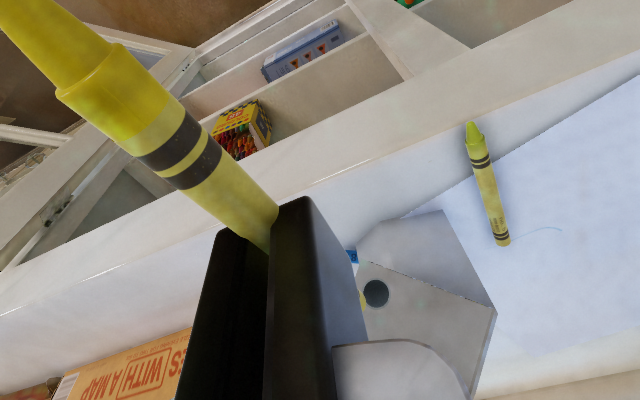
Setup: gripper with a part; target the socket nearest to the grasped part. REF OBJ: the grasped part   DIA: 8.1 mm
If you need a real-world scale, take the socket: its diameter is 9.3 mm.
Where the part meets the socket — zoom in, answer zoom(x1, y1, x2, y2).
zoom(330, 250, 430, 350)
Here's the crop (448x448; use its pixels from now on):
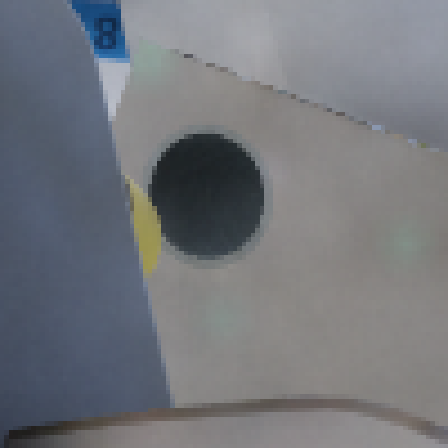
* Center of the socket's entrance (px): (205, 195)
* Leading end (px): (106, 240)
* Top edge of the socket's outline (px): (212, 133)
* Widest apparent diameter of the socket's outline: 126 px
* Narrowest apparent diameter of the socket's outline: 114 px
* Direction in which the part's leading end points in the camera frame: [0.40, 0.53, 0.75]
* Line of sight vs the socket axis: 20°
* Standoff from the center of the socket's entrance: 15.3 mm
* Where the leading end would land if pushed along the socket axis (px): (187, 251)
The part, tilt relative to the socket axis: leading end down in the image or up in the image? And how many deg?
Can't tell exactly from this view: probably between 9° up and 20° down. A closer look or another angle would help.
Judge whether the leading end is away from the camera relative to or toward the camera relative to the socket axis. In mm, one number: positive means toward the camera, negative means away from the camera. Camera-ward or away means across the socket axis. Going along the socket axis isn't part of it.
-0.9
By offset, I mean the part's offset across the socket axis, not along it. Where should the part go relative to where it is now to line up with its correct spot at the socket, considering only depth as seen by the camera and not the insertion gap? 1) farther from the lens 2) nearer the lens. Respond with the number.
2
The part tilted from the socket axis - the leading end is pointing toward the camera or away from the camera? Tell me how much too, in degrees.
Hard to tell from this view: probably between 17° toward and 11° away. I'd look again from closer, or from another side.
